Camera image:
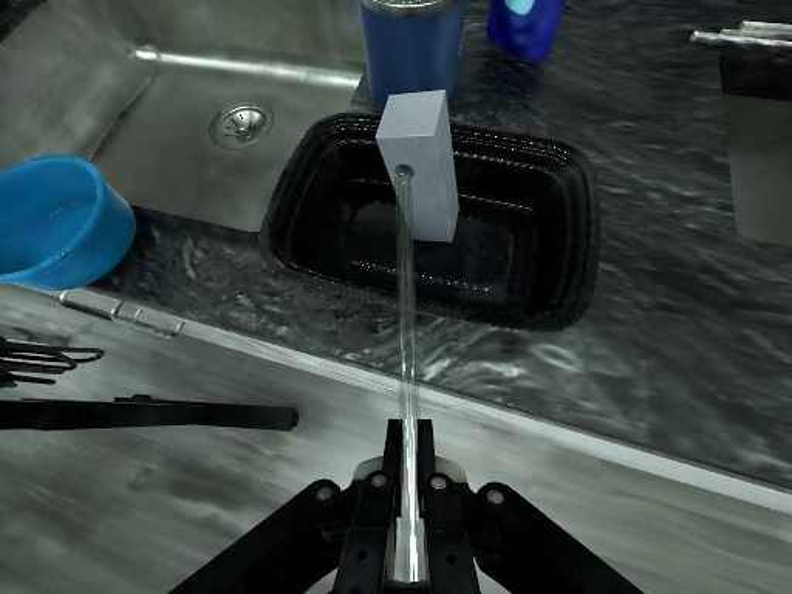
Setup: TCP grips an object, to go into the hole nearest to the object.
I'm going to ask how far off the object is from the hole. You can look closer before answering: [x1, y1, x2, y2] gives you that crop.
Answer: [310, 120, 470, 280]
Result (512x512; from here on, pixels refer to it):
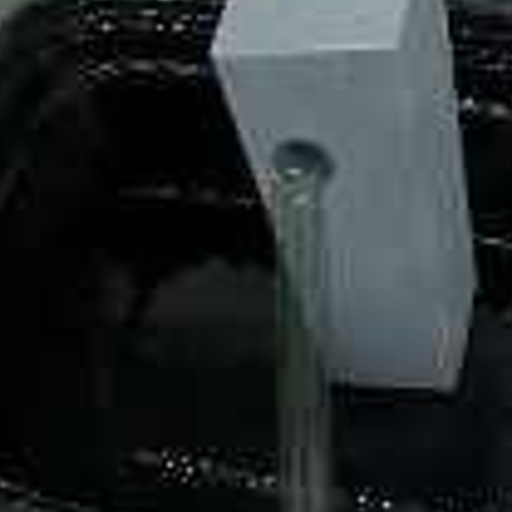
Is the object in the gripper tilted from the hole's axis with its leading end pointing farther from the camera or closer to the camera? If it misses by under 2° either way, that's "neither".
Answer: neither
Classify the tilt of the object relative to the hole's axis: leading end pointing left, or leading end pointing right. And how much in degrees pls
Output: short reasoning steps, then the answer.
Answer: Leading end at (298, 183)
50 mm back along its center line: (304, 419)
If it were straight, that would be at (237, 405)
The difference has a component of 69.1 px right
At about 5.57 px/mm, that's 69.1 / 5.57 = 12.4 mm
Its rear end leans asin(12.4 / 50) = 14° that way, so its leading end points left
Answer: 14° left
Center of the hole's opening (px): (303, 164)
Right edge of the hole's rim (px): (333, 174)
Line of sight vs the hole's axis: 49°
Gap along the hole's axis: 3.8 mm
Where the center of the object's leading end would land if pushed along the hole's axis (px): (302, 167)
